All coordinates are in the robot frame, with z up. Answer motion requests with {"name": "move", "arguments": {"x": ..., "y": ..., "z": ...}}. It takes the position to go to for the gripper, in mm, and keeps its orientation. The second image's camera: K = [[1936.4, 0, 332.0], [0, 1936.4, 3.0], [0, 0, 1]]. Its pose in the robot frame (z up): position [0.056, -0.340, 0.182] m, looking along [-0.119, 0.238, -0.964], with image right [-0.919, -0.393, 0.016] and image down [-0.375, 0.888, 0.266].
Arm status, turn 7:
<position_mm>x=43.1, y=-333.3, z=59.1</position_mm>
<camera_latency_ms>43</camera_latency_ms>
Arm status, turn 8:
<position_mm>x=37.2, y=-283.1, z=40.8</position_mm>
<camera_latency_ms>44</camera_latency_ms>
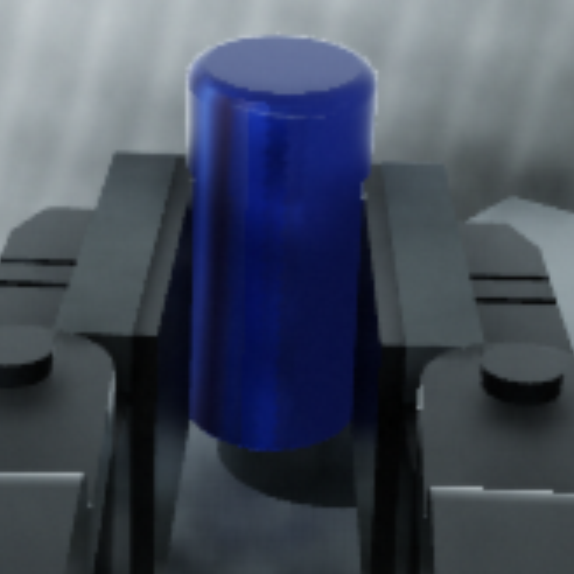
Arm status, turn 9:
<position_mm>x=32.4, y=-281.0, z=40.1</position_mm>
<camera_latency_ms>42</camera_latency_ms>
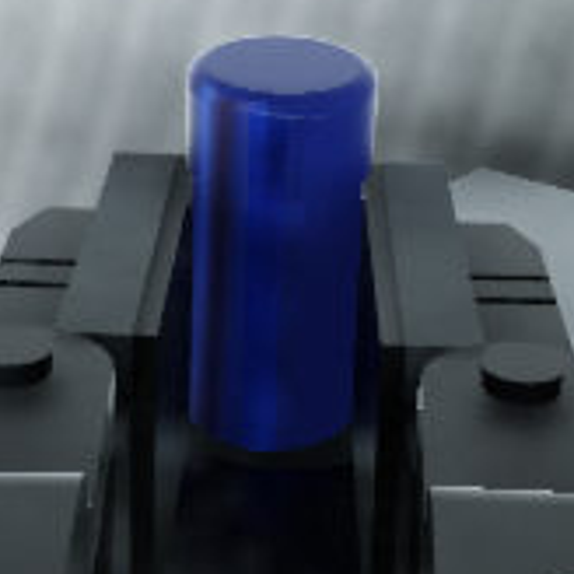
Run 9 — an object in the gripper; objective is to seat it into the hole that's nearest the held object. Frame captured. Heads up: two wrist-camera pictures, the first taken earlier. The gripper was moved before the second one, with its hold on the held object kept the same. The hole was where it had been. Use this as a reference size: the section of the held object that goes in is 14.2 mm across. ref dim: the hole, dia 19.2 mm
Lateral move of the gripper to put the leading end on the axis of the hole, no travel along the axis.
{"name": "move", "arguments": {"x": 30.9, "y": -281.6, "z": 39.7}}

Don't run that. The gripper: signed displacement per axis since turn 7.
x=-10.7, y=52.3, z=-19.0

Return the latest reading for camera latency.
42 ms

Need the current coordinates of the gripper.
x=32.4, y=-281.0, z=40.1

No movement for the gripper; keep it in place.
{"name": "move", "arguments": {"x": 32.4, "y": -281.0, "z": 40.1}}
